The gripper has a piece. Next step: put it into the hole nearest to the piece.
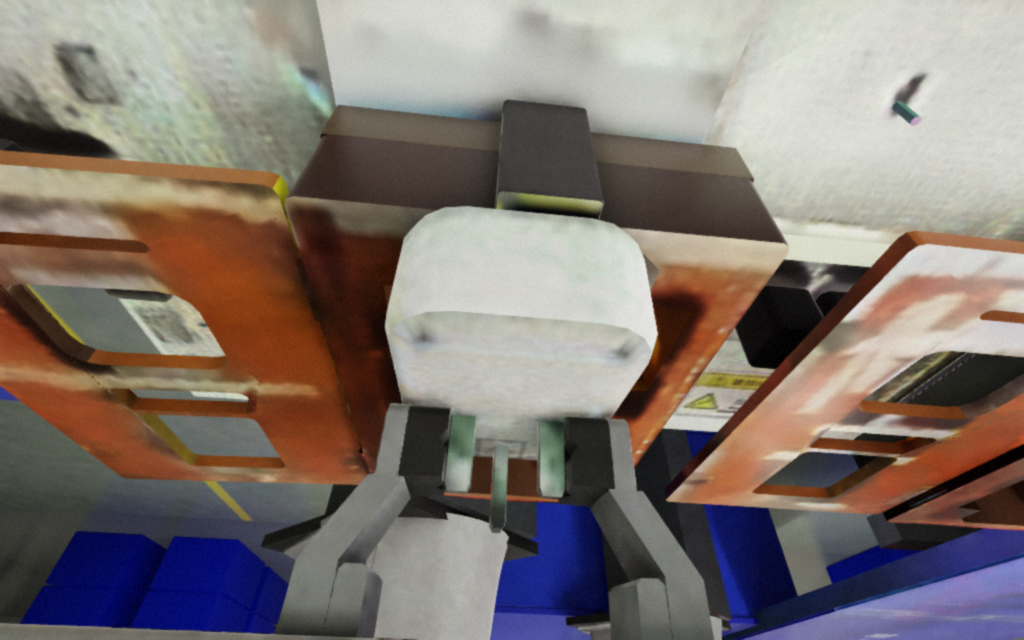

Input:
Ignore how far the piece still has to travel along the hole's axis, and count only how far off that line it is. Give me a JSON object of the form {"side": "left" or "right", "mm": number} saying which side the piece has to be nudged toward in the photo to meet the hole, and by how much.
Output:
{"side": "right", "mm": 5.8}

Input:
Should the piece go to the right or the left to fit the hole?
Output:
It should go to the right.

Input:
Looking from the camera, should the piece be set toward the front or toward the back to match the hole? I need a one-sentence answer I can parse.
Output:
It should be set toward the back.

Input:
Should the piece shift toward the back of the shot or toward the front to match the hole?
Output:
Toward the back

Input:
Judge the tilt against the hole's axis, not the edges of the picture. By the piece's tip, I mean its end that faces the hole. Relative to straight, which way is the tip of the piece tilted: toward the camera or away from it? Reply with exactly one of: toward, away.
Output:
toward

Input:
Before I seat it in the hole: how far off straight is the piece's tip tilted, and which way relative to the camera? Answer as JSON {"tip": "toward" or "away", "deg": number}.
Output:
{"tip": "toward", "deg": 6}
